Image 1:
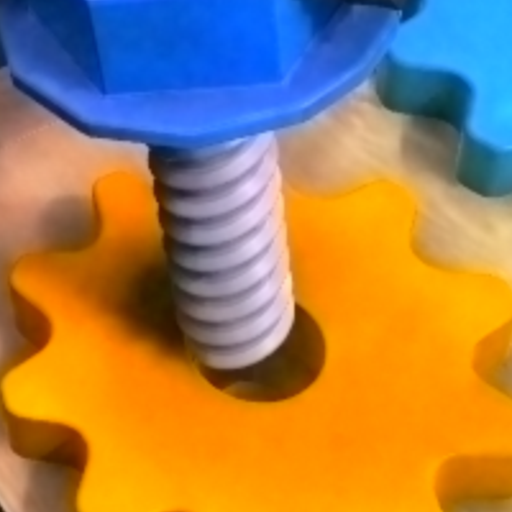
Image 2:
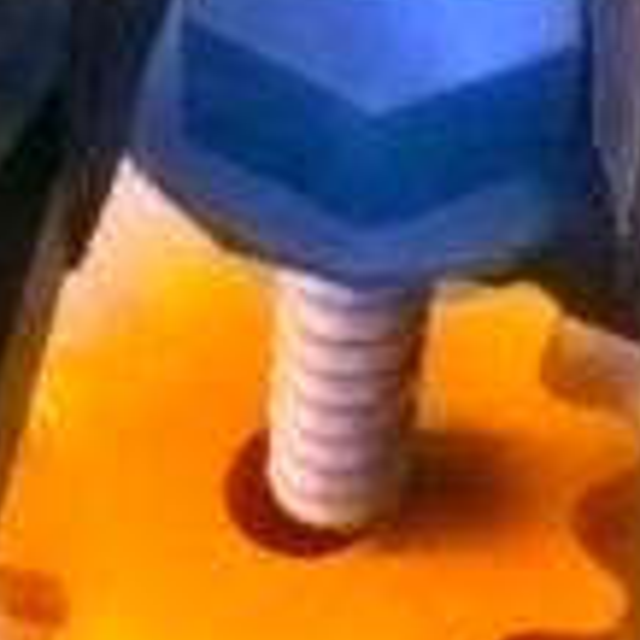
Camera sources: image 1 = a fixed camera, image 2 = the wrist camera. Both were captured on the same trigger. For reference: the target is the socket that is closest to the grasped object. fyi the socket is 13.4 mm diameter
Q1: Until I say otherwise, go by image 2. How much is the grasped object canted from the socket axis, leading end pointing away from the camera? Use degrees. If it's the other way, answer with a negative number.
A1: 1

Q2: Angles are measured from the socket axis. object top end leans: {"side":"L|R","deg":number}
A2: {"side":"R","deg":7}

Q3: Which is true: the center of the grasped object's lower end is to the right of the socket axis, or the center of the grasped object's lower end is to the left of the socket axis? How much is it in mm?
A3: 2 mm right

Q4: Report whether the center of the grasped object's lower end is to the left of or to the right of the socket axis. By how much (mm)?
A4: 2 mm right

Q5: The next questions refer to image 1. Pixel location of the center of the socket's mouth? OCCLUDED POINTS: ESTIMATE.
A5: (256, 344)

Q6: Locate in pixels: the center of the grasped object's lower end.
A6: (234, 331)

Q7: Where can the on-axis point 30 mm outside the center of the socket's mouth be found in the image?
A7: (268, 166)

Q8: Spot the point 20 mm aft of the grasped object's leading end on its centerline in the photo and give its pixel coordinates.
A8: (215, 208)

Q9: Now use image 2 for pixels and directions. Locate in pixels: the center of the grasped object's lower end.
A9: (338, 473)

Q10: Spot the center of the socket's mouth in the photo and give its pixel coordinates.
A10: (309, 484)

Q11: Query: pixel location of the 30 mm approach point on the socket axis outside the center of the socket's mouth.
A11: (275, 250)

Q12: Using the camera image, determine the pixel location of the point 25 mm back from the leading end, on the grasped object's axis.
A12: (356, 282)

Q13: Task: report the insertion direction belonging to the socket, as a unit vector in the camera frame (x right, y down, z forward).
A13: [0.05, 0.59, 0.80]

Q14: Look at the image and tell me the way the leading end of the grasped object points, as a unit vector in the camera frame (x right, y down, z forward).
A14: [-0.07, 0.59, 0.80]

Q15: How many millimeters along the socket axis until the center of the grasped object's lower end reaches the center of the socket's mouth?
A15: 1 mm

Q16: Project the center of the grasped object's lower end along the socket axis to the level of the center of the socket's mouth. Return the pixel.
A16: (339, 480)

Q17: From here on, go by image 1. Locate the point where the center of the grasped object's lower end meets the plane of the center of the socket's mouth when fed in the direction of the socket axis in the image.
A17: (233, 336)
